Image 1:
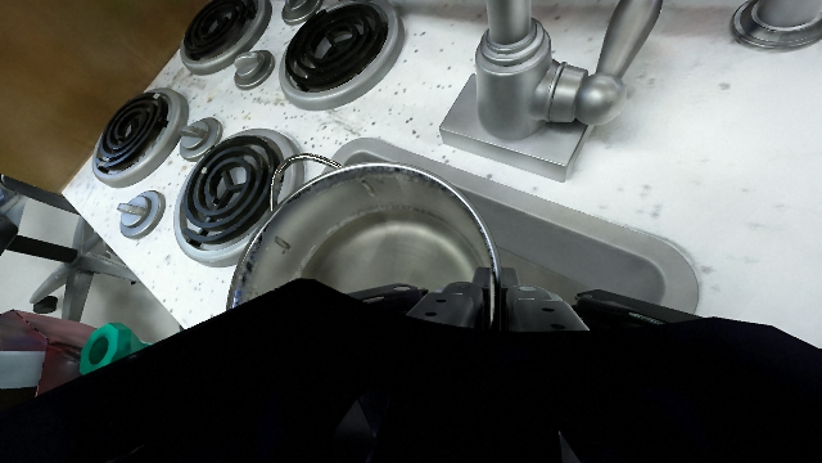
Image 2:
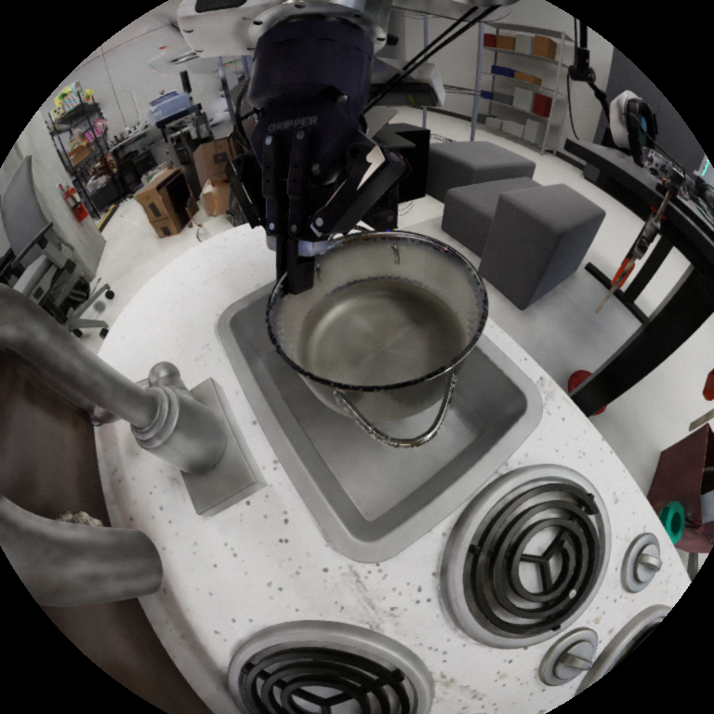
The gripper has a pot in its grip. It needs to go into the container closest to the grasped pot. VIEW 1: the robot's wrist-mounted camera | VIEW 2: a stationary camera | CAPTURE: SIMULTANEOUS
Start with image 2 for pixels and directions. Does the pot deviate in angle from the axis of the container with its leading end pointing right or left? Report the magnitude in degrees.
4.6° right
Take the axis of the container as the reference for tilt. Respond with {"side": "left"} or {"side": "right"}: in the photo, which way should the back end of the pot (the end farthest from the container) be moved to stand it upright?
{"side": "right"}
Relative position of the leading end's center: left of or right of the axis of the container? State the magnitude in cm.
1.43 cm right
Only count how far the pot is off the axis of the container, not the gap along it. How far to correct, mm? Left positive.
14.3 mm
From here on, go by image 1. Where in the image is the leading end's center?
(392, 307)
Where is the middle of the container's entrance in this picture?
(416, 299)
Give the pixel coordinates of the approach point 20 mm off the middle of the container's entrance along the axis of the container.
(406, 293)
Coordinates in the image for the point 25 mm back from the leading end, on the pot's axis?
(379, 300)
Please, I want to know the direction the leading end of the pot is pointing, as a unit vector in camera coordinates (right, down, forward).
[0.24, 0.37, 0.90]
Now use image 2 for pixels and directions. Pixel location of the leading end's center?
(381, 349)
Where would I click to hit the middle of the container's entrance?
(362, 354)
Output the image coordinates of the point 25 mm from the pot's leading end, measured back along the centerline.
(378, 328)
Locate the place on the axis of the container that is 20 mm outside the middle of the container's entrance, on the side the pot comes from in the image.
(361, 339)
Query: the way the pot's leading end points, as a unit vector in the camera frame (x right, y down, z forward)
[0.14, 0.54, 0.83]
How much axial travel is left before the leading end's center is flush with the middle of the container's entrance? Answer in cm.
0.68 cm
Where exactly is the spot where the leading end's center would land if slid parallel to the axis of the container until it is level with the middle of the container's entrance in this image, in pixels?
(381, 354)
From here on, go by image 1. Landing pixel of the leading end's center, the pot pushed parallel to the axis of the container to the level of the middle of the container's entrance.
(396, 309)
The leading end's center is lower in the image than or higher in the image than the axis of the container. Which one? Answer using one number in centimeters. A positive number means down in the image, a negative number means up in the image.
1.07
